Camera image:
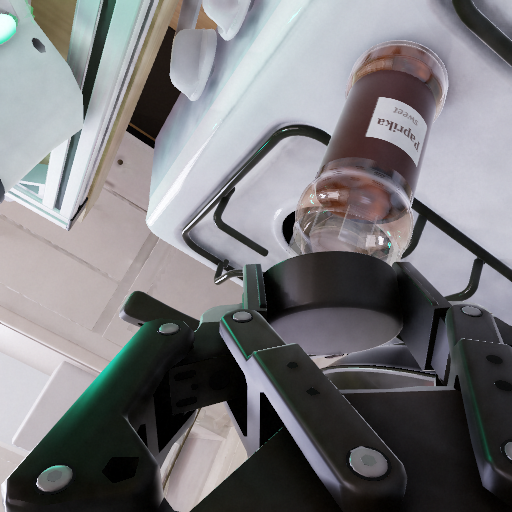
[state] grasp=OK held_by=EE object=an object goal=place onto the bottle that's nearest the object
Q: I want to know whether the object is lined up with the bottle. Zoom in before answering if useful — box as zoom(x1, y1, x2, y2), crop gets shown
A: zoom(170, 130, 390, 350)
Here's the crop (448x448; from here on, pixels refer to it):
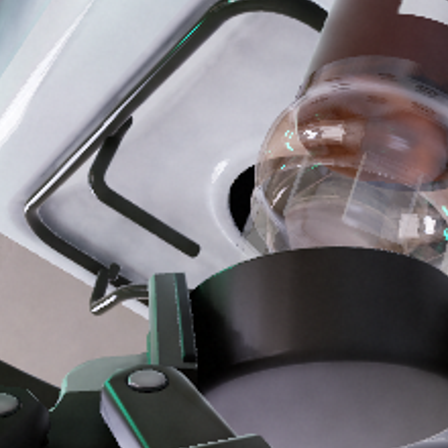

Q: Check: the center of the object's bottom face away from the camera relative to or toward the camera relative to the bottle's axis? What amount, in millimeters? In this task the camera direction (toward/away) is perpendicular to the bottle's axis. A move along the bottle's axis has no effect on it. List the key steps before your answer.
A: Leading end at (318, 315), bottle at (340, 282)
Gap along the axis ≈ 13.2 mm
Pushed straight on, it lands at (338, 256)
Its miss has a component of 24.4 px toward the camera
Scale that way ≈ 2.69 px/mm
Offset = 24.4 / 2.69 = 9.1 mm
Answer: 9.1 mm toward

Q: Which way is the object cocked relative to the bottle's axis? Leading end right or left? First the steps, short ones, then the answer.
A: Leading end at (318, 315)
10 mm back along its center line: (322, 366)
If it were straight, that would be at (302, 363)
The difference has a component of 20.2 px right
At about 5.81 px/mm, that's 20.2 / 5.81 = 3.5 mm
Its tail end leans asin(3.5 / 10) = 20° that way, so its leading end points left
Answer: Left

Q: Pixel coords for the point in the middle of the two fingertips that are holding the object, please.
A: (313, 314)

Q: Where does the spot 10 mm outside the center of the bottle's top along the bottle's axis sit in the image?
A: (326, 326)
